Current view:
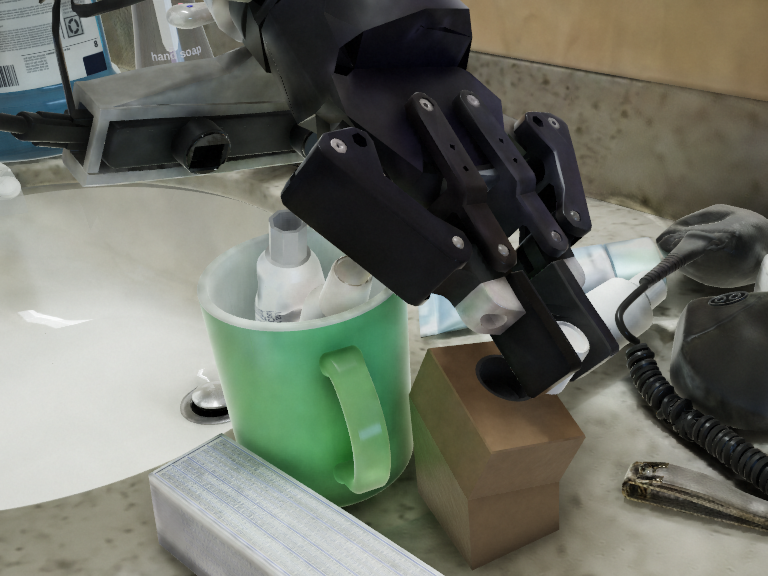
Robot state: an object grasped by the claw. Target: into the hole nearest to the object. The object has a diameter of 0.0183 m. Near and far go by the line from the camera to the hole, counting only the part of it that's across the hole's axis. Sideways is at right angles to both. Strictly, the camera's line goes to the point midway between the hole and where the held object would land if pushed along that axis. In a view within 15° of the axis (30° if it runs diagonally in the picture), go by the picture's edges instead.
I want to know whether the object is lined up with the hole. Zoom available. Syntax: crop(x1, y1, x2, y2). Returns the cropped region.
crop(420, 240, 630, 450)
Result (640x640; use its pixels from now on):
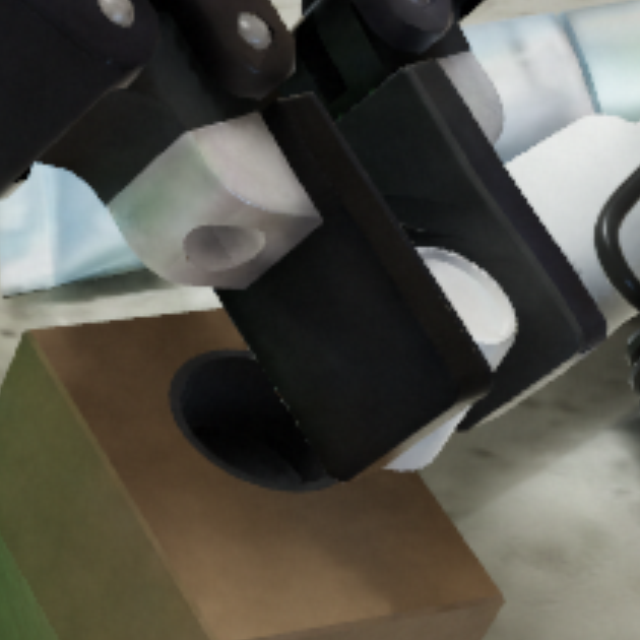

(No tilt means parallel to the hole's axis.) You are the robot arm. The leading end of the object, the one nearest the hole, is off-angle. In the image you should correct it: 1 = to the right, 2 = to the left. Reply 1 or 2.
1

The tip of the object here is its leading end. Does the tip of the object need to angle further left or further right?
Further right

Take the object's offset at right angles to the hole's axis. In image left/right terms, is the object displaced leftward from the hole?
No

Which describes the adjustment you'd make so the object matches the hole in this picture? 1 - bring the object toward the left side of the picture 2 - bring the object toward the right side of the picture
1
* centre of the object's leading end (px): (366,411)
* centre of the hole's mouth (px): (264,418)
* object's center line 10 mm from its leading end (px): (412,352)
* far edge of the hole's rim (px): (290,369)
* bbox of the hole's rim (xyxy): [179, 356, 347, 483]
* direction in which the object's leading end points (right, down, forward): [-0.41, 0.70, 0.58]
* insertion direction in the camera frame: [-0.27, 0.75, 0.61]
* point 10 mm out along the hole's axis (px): (295,356)
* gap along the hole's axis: 5.9 mm
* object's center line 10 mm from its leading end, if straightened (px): (399,348)
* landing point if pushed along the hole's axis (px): (347,447)
